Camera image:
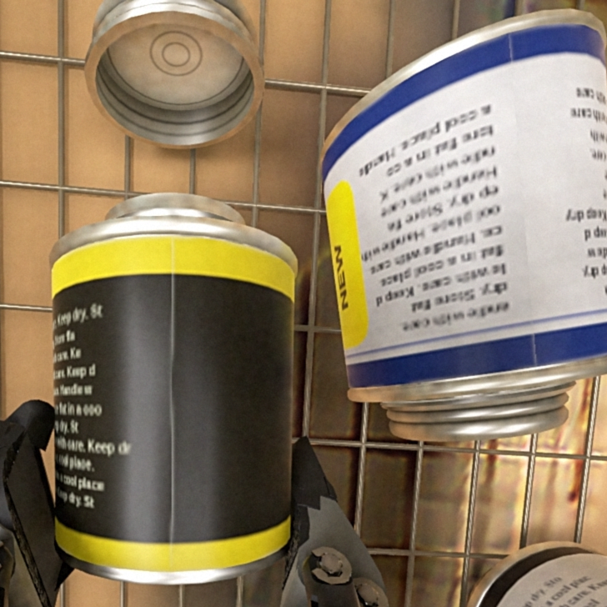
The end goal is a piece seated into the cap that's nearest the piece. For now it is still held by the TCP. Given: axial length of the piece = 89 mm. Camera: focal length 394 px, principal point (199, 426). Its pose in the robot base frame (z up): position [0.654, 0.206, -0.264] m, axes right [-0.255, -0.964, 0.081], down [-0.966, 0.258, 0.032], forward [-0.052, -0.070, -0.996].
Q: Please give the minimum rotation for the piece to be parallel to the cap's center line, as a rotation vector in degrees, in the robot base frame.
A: [0, -2, 0]
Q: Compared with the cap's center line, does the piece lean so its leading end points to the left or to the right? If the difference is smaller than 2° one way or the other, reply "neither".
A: neither
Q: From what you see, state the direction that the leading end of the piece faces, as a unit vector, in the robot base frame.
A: [0.97, -0.26, 0.02]
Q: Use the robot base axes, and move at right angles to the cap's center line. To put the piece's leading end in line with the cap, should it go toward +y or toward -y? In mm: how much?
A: +y, 0.2 mm
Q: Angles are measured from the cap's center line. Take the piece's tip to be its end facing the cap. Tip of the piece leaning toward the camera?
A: No
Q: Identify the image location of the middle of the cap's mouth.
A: (175, 95)
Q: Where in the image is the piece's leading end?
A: (175, 230)
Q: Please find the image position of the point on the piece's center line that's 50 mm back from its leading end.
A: (175, 405)
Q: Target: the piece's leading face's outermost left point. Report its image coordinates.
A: (104, 228)
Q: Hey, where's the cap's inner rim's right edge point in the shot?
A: (253, 100)
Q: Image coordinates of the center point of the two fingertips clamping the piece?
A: (173, 450)
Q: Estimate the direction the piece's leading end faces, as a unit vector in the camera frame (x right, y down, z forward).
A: [0.00, -1.00, -0.05]
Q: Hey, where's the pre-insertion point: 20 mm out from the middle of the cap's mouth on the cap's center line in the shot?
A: (175, 170)
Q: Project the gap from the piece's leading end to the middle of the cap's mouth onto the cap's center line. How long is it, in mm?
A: 36.3 mm
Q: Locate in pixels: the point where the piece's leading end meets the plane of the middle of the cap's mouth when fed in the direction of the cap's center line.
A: (176, 95)
